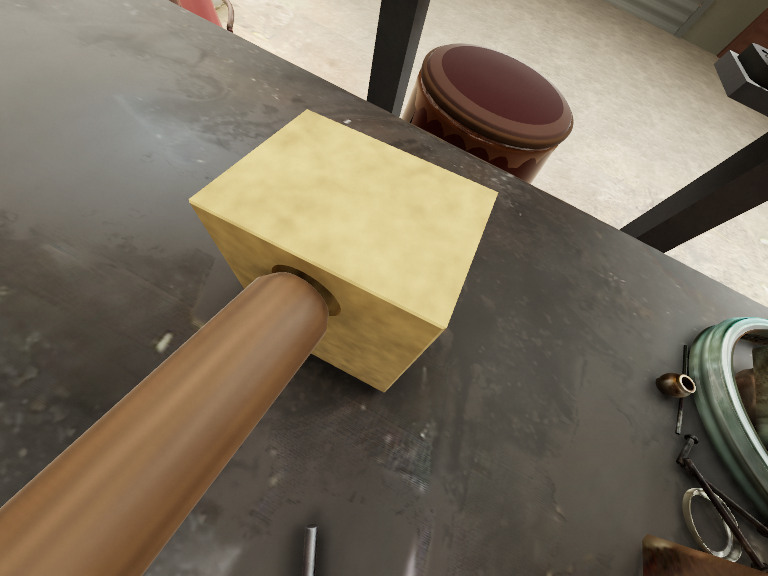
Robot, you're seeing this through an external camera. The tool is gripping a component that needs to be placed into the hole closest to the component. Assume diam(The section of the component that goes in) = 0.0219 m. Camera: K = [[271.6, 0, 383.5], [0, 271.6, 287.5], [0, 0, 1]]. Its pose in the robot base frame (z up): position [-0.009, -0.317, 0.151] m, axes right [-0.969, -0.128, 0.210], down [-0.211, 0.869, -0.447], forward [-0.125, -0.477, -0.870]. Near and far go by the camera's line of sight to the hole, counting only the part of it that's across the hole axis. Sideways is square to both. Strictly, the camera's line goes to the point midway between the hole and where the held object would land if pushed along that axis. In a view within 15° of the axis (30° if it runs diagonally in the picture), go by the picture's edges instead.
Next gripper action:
Tilt the component's tail end 5.2 degrees to the right and 7.2 degrees further from the camera, pivoting on its leading end. Shift the component 5 mm further from the camera. Then push it straight in.
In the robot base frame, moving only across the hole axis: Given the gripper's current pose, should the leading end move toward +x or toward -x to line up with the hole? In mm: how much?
+x, 1 mm
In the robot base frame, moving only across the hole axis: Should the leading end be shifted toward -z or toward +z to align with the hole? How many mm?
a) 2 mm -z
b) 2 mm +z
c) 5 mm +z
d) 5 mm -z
d
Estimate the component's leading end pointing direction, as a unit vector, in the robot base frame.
[-0.36, -0.92, -0.15]
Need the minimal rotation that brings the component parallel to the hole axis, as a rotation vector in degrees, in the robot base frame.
[-8, 3, 3]
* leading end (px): (302, 296)
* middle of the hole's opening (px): (306, 292)
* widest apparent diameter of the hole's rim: 82 px
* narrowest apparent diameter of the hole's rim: 28 px
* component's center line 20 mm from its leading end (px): (246, 357)
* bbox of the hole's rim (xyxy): [271, 264, 340, 316]
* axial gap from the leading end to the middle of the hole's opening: 3 mm
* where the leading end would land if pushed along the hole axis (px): (309, 286)
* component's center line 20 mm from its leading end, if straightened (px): (252, 363)
